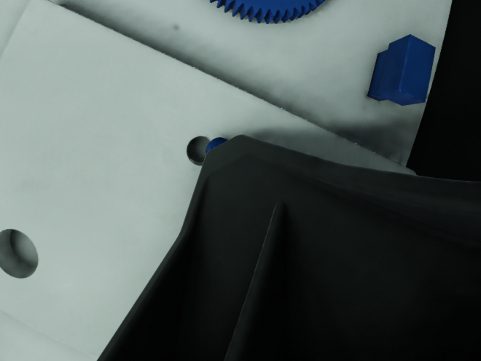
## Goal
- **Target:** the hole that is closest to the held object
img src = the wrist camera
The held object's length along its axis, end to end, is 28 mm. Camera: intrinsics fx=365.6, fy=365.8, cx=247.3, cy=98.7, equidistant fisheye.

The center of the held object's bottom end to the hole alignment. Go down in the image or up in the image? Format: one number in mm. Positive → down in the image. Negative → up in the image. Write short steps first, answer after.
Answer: Leading end at [217, 149], hole at [201, 150]
Gap along the axis ≈ 2.3 mm
Pushed straight in, it lands at [216, 149]
Its miss has a component of 1.2 px up in the image
Scale that way ≈ 3.27 px/mm
Offset = 1.2 / 3.27 = 0.4 mm
Final answer: 0.4
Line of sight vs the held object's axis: 30°
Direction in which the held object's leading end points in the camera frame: [-0.52, -0.11, 0.85]
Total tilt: 24°
